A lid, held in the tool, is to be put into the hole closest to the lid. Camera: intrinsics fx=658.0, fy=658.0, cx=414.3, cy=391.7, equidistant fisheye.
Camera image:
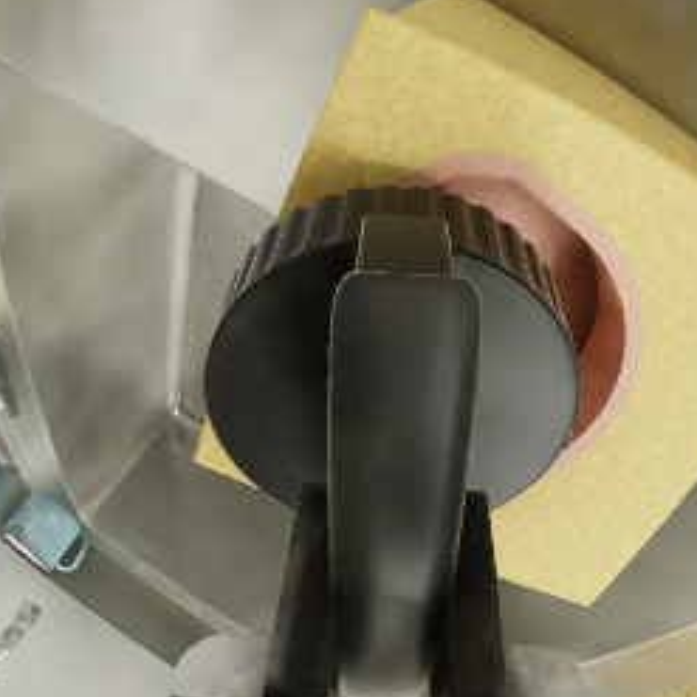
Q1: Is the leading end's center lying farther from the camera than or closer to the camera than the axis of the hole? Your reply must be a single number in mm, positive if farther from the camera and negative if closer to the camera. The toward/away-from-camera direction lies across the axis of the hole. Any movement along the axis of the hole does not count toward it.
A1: -4.9
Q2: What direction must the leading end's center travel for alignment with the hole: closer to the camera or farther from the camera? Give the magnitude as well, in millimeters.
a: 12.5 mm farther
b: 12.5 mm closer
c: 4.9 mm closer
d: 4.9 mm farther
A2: d
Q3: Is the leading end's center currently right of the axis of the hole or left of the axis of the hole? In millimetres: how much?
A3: left, 15.4 mm
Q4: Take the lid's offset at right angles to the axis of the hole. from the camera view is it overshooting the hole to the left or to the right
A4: to the left
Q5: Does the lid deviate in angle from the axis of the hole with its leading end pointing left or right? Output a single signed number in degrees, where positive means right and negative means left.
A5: -3
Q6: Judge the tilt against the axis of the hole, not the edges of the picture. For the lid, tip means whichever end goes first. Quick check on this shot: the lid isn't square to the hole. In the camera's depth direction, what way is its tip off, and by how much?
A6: Toward the camera, 9°
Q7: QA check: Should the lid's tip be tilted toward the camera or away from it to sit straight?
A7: The tip should be tilted 9° away from the camera.
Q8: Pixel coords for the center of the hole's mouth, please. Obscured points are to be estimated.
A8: (466, 352)
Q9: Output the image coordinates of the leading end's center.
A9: (393, 343)
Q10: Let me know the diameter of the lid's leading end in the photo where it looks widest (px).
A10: 339 px
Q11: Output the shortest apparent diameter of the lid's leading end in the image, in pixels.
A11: 279 px
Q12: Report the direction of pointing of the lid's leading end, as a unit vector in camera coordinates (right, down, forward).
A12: [-0.01, -0.63, 0.77]
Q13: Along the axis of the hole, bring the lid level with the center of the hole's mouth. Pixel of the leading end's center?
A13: (395, 329)
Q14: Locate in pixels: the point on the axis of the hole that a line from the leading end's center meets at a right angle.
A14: (467, 367)
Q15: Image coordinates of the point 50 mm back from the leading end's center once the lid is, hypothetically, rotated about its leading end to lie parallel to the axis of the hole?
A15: (368, 501)
